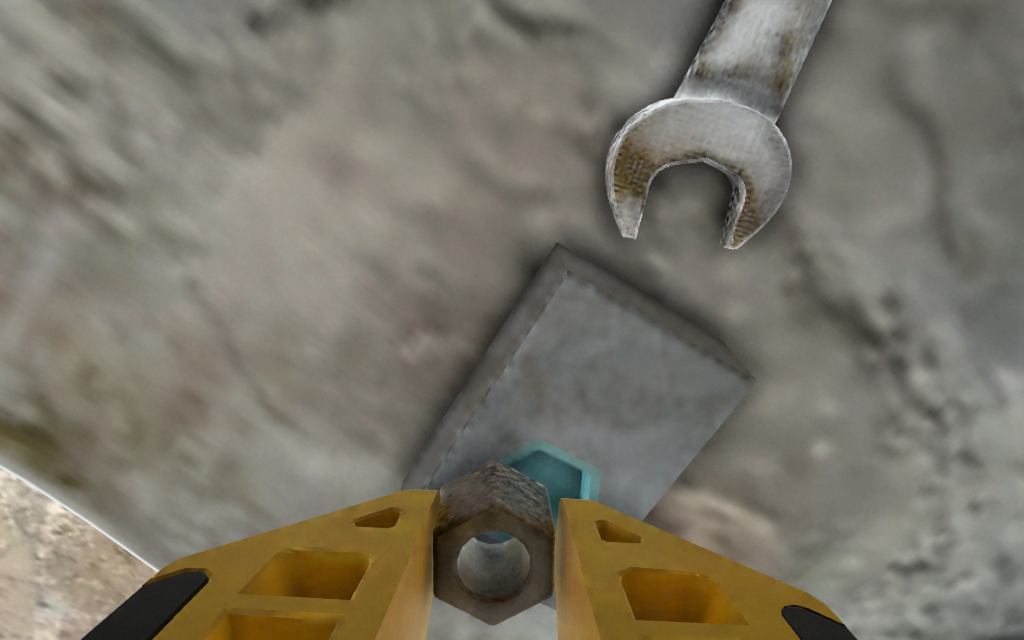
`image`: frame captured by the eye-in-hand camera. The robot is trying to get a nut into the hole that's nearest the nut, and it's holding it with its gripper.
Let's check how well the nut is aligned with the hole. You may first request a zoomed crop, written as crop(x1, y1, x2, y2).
crop(320, 290, 670, 640)
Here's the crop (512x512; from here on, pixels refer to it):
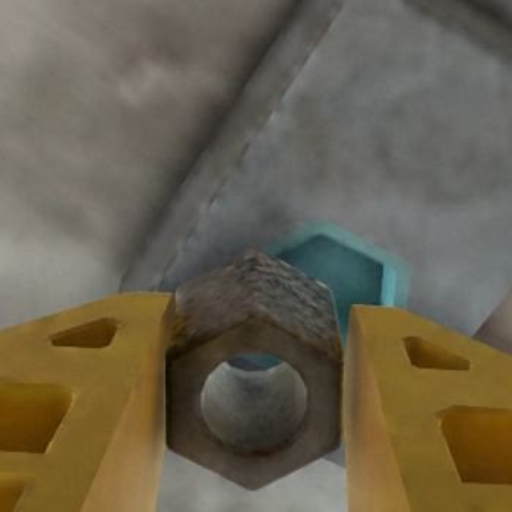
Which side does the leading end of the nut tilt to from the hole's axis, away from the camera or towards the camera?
Away
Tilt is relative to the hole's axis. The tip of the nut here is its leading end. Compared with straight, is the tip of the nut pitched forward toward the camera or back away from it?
The tip is pitched back away from the camera.
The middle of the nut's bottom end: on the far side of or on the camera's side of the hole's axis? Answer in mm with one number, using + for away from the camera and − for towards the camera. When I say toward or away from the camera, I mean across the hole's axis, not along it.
-2.7
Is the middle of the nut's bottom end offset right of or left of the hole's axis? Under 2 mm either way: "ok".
Left
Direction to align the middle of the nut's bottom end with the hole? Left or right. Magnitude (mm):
Right, 7.3 mm
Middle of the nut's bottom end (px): [254, 330]
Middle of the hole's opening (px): [316, 307]
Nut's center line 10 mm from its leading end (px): [254, 381]
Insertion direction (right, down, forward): [-0.03, -0.37, 0.93]
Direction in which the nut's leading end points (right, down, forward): [-0.03, -0.20, 0.98]
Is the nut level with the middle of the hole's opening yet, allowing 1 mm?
No
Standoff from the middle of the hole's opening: 7.0 mm
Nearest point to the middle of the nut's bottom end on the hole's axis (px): [320, 346]
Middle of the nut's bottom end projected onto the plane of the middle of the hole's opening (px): [253, 291]
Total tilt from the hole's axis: 10°
